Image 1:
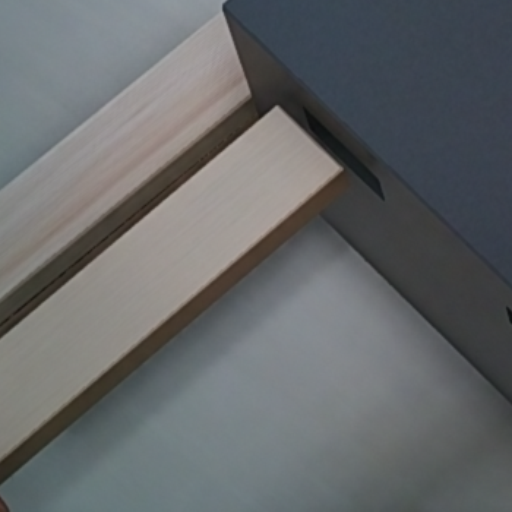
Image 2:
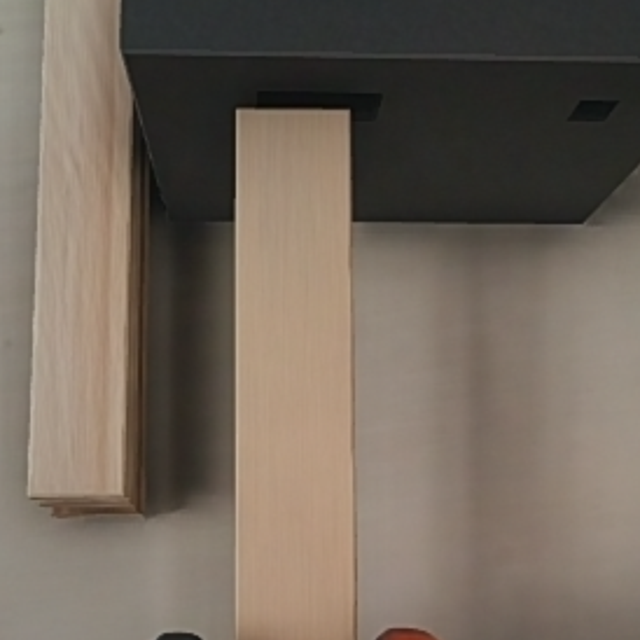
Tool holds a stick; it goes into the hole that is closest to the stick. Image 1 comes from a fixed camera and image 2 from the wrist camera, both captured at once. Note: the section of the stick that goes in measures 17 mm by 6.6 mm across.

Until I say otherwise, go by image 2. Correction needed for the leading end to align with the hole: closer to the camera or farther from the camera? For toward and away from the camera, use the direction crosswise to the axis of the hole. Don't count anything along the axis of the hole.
farther
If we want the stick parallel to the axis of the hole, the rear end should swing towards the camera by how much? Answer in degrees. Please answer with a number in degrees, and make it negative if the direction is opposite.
1
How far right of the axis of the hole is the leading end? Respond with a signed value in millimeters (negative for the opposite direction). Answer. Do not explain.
-4
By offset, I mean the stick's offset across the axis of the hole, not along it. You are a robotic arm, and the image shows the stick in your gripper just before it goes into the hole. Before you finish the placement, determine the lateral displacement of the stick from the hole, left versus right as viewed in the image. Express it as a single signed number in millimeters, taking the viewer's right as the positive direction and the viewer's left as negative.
-4 mm
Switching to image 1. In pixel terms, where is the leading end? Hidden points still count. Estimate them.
(314, 144)
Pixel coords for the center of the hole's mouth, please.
(344, 154)
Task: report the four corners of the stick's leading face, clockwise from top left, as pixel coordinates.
(277, 103), (345, 168), (352, 186), (285, 121)
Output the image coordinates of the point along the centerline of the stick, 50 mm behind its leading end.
(77, 345)
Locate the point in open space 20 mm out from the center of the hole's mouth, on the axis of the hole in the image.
(249, 233)
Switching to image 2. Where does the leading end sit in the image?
(293, 117)
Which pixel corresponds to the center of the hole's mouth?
(317, 107)
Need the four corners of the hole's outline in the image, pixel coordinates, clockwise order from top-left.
(255, 91), (383, 93), (375, 122), (256, 120)
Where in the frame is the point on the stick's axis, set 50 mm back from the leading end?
(294, 446)
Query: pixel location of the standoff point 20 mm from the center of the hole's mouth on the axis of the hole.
(319, 232)
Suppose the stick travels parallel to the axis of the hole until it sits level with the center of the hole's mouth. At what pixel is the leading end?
(292, 101)
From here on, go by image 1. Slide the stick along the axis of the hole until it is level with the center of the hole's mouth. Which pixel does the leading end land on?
(327, 134)
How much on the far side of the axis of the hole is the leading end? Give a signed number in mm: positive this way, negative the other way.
0
